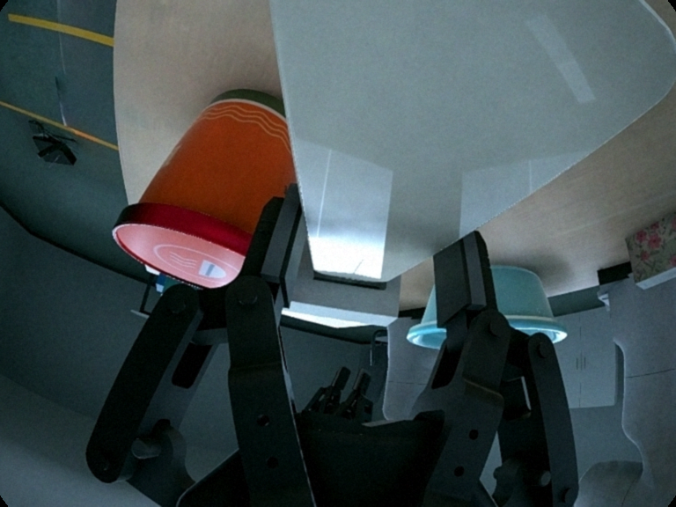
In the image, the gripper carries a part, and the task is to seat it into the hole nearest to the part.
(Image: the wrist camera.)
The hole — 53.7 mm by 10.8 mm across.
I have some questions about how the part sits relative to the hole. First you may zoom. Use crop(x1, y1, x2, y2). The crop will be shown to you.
crop(150, 0, 550, 400)
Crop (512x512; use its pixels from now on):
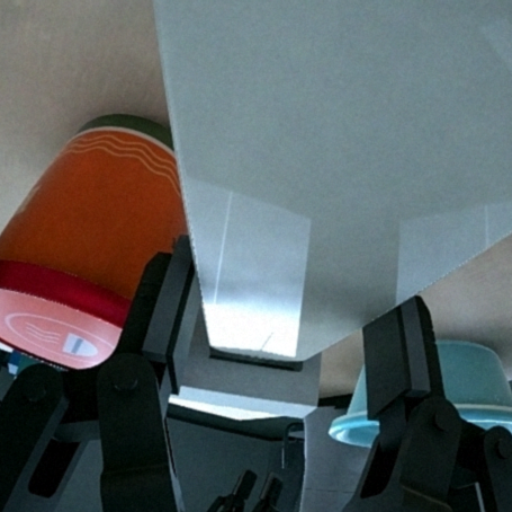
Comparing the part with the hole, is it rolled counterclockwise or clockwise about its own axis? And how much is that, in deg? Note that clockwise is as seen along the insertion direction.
Counterclockwise, 1°
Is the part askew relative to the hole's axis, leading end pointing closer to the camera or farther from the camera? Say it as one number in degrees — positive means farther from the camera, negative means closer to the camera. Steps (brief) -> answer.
If it were straight, the part would be seen about 20° from end-on
It's seen about 10° from end-on
Its tail end leans 20 - 10 = 10° closer to the camera, so its leading end points farther from the camera
Answer: 10
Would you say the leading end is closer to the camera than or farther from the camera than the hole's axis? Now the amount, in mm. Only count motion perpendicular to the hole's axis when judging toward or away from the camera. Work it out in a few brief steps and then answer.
Leading end at [256, 350], hole at [255, 355]
Gap along the axis ≈ 4.2 mm
Pushed straight in, it lands at [255, 353]
Its miss has a component of 3.0 px farther from the camera
Scale that way ≈ 1.73 px/mm
Offset = 3.0 / 1.73 = 1.7 mm
Answer: Farther, 1.7 mm
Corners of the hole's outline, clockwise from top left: [208, 339], [303, 354], [302, 372], [204, 357]
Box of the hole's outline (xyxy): [204, 339, 303, 372]
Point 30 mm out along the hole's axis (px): [260, 335]
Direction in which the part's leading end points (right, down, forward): [-0.05, 0.22, 0.97]
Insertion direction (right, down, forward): [-0.05, 0.39, 0.92]
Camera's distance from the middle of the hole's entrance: 20.0 cm
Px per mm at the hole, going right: 1.8
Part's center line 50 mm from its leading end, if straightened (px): [268, 310]
